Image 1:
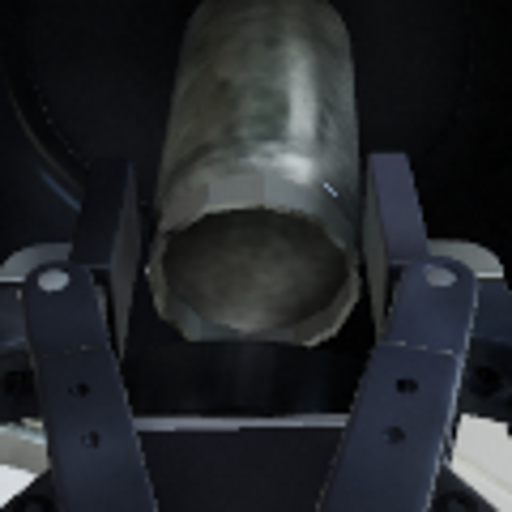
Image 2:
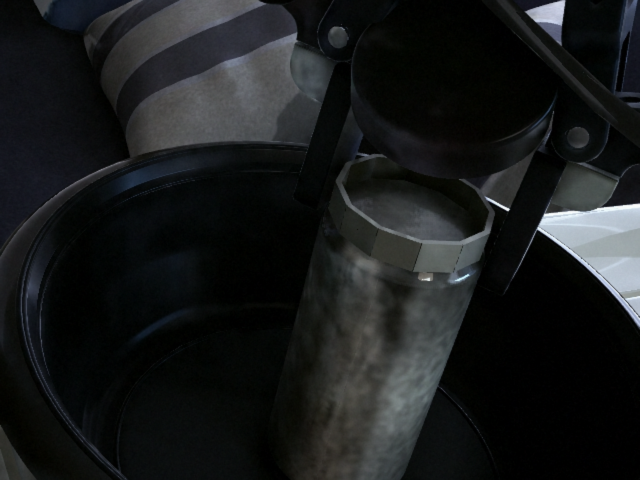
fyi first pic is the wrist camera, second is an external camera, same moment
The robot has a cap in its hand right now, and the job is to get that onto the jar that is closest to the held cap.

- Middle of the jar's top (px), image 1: [253, 284]
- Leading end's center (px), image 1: [249, 382]
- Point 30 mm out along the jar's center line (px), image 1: [246, 409]
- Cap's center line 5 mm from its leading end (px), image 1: [247, 412]
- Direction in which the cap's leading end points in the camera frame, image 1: [0.07, -0.96, 0.28]
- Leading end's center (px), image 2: [450, 98]
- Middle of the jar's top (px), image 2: [416, 196]
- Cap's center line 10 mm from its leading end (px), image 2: [455, 68]
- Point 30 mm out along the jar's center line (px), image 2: [452, 82]
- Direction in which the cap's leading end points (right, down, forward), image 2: [0.00, 0.53, 0.85]
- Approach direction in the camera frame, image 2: [-0.21, 0.81, 0.55]
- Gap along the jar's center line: 26 mm
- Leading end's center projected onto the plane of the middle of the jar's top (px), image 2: [419, 194]
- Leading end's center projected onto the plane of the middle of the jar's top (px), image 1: [255, 278]
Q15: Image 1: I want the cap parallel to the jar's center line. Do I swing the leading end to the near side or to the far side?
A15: Far side
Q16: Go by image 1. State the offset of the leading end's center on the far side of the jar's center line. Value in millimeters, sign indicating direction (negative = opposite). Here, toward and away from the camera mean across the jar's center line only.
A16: -2
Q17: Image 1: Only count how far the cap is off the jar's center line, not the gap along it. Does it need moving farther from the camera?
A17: Yes.
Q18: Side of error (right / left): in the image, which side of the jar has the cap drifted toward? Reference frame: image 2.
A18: Right
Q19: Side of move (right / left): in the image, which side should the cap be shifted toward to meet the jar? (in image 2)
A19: Left
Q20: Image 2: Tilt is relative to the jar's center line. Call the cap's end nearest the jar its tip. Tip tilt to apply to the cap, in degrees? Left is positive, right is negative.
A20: +6°
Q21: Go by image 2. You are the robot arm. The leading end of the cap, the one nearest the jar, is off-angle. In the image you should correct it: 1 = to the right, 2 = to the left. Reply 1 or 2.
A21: 2
